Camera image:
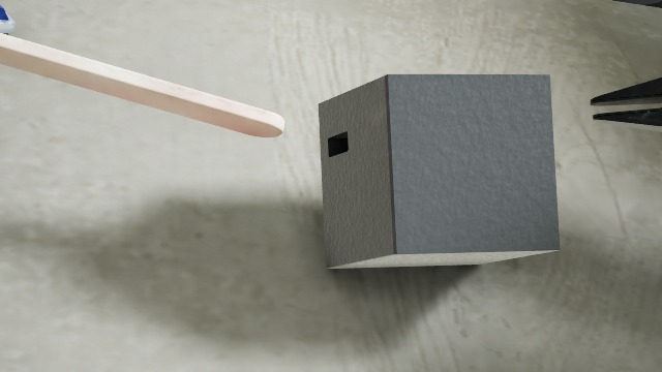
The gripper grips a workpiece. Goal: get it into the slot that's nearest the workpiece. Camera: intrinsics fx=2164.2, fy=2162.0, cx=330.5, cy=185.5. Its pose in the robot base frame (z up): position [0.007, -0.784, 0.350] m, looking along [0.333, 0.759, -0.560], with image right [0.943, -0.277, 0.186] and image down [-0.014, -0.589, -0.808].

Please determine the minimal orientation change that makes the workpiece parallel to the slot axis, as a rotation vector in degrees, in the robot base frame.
[0, -14, 6]
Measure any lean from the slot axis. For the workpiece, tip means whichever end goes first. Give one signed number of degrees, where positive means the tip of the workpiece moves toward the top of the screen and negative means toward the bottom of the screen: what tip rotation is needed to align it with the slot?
15
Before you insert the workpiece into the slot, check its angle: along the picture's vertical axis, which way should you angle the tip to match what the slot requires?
Up
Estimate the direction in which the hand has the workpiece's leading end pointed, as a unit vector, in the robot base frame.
[0.96, -0.11, -0.25]
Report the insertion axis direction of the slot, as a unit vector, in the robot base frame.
[1.00, 0.00, 0.00]
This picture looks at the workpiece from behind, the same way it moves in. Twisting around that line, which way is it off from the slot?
Counterclockwise.
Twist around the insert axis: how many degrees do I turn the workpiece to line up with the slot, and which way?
5°, clockwise
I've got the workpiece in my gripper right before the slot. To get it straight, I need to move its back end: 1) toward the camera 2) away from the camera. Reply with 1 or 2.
2
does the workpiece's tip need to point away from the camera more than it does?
no
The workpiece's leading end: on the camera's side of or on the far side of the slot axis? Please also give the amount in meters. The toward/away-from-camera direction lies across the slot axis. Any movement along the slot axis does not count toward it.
Camera's side, 0.003 m
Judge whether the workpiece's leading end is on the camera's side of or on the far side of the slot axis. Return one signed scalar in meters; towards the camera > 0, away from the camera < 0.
0.003
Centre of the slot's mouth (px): (337, 144)
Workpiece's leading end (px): (281, 129)
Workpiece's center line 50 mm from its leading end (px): (105, 79)
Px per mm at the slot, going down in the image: 3.7
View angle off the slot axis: 70°
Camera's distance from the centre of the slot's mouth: 58.1 cm
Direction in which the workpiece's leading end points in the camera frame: [0.89, 0.25, 0.38]
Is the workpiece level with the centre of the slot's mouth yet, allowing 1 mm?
No
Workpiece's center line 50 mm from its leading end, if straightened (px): (96, 130)
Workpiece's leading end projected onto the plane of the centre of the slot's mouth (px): (341, 129)
